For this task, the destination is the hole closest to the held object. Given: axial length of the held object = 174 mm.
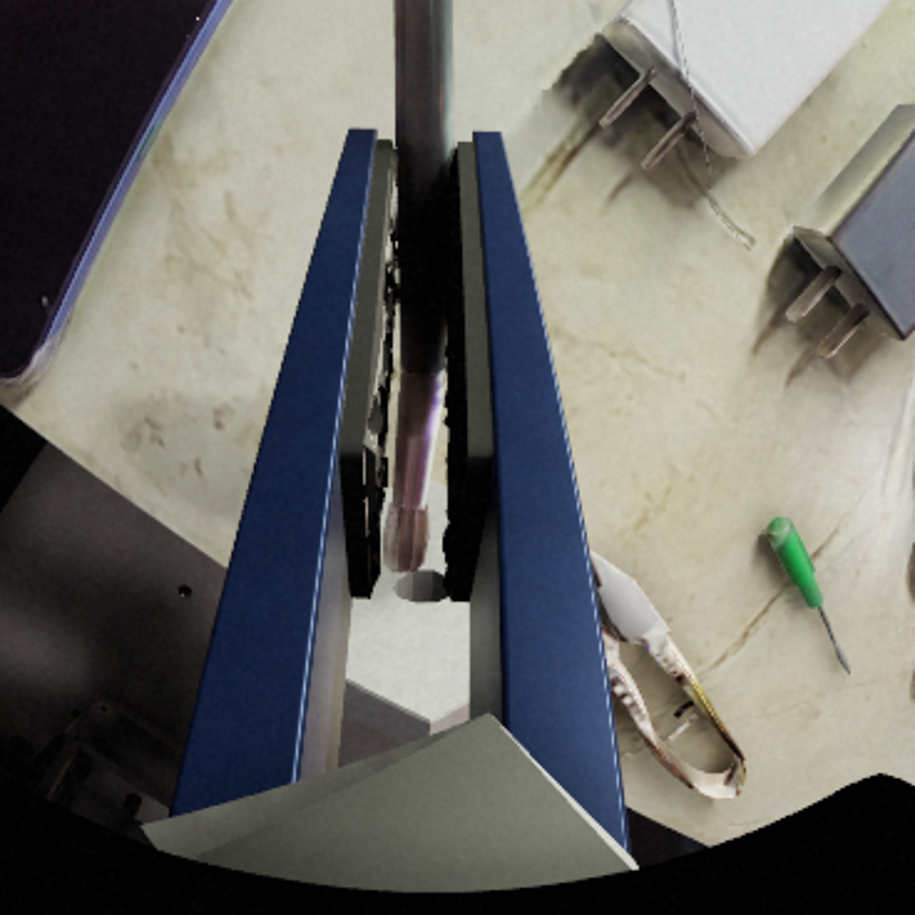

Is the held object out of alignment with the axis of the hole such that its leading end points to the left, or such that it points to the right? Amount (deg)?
1° left
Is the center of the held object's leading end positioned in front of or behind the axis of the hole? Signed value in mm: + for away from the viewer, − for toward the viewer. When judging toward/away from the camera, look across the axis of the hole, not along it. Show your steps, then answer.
Leading end at (403, 569), hole at (424, 586)
Gap along the axis ≈ 4.8 mm
Pushed straight in, it lands at (402, 583)
Its miss has a component of 2.2 px away from the viewer
Scale that way ≈ 4.57 px/mm
Offset = 2.2 / 4.57 = 0.5 mm
Answer: 0.5
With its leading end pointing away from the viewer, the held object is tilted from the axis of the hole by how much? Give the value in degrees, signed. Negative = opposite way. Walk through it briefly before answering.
If it were straight, the held object would be seen about 32° from end-on
It's seen about 42° from end-on
Its tail end leans 42 - 32 = 10° away from the viewer, so its leading end points toward the viewer
Answer: -10
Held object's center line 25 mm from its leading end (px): (407, 466)
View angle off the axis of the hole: 30°
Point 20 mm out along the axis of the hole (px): (428, 525)
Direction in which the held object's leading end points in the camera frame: [-0.01, 0.85, 0.53]
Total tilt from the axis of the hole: 10°
